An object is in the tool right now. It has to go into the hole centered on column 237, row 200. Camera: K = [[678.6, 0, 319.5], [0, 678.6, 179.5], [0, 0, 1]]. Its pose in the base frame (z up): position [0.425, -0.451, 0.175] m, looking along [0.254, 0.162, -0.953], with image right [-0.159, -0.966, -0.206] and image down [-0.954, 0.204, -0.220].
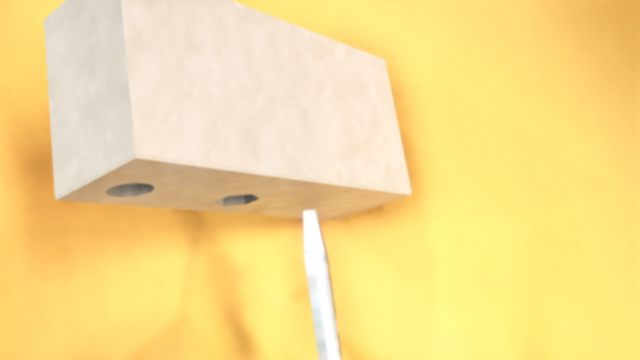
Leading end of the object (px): (309, 210)
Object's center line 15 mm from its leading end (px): (321, 295)
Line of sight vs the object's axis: 89°
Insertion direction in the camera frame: [-0.16, -0.95, 0.25]
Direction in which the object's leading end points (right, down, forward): [-0.14, -0.99, 0.05]
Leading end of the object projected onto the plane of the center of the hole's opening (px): (304, 178)
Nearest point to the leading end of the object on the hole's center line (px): (241, 230)
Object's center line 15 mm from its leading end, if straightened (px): (323, 295)

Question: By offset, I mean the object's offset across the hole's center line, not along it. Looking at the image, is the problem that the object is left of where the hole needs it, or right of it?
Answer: It's right of it.

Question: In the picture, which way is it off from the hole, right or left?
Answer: right

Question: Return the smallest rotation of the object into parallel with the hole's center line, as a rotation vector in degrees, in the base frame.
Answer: [0, 11, 3]

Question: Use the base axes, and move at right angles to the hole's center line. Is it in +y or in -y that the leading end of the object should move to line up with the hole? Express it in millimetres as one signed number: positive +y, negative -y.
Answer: 14.3

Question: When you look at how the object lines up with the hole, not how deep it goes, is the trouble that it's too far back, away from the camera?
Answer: No

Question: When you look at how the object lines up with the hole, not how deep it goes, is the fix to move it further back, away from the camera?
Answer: Yes

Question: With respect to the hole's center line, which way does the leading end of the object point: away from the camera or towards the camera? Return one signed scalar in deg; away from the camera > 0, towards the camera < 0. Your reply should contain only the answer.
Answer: -12

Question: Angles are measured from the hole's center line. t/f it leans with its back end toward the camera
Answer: false
